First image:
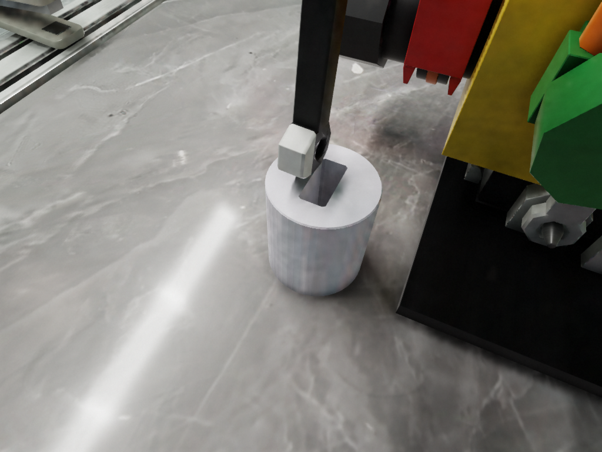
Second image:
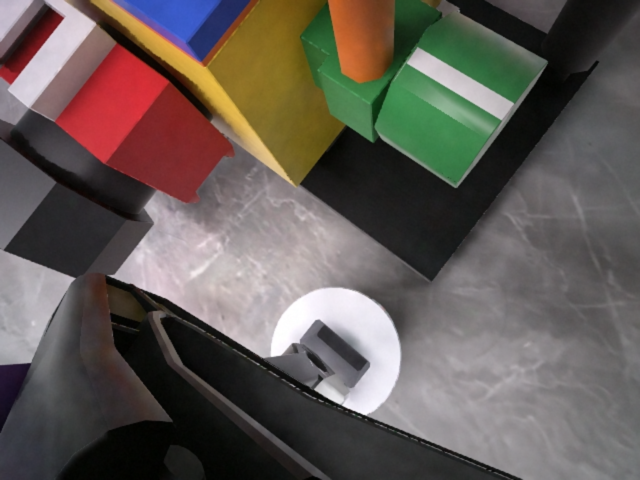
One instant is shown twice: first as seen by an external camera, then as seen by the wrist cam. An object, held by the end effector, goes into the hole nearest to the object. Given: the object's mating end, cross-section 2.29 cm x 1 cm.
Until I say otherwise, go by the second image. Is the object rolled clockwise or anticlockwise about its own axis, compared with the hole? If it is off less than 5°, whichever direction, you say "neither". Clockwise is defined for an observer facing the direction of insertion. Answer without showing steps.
neither

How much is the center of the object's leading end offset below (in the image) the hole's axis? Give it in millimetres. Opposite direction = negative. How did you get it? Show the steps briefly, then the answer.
Leading end at (317, 376), hole at (334, 353)
Gap along the axis ≈ 4.2 mm
Pushed straight in, it lands at (319, 374)
Its miss has a component of 21.6 px toward the bottom of the picture
Scale that way ≈ 3.1 px/mm
Offset = 21.6 / 3.1 = 7.0 mm
Final answer: 7.0

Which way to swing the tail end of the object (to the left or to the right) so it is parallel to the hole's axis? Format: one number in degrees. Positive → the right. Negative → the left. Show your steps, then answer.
Leading end at (317, 376)
10 mm back along its center line: (309, 379)
If it were straight, that would be at (312, 382)
The difference has a component of 2.6 px to the left
At about 3.28 px/mm, that's 2.6 / 3.28 = 0.8 mm
Its tail end leans asin(0.8 / 10) = 5° that way, so its leading end points to the right
Final answer: 5

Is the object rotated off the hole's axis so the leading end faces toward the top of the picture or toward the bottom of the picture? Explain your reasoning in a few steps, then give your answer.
Leading end at (317, 376)
10 mm back along its center line: (309, 379)
If it were straight, that would be at (312, 382)
The difference has a component of 2.3 px toward the top of the picture
At about 3.48 px/mm, that's 2.3 / 3.48 = 0.7 mm
Its tail end leans asin(0.7 / 10) = 4° that way, so its leading end points toward the bottom of the picture
Final answer: Down
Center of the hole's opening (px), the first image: (323, 181)
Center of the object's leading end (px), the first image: (303, 167)
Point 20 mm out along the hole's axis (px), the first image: (329, 139)
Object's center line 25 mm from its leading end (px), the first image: (309, 105)
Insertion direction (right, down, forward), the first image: [-0.04, 0.61, 0.79]
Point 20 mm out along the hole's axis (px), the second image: (325, 360)
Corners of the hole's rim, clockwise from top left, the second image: (317, 317), (372, 364), (351, 389), (297, 342)
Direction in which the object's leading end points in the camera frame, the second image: [0.24, 0.22, 0.95]
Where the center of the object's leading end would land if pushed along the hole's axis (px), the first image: (302, 175)

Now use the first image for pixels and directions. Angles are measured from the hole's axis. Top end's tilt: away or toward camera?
away

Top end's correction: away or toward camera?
toward
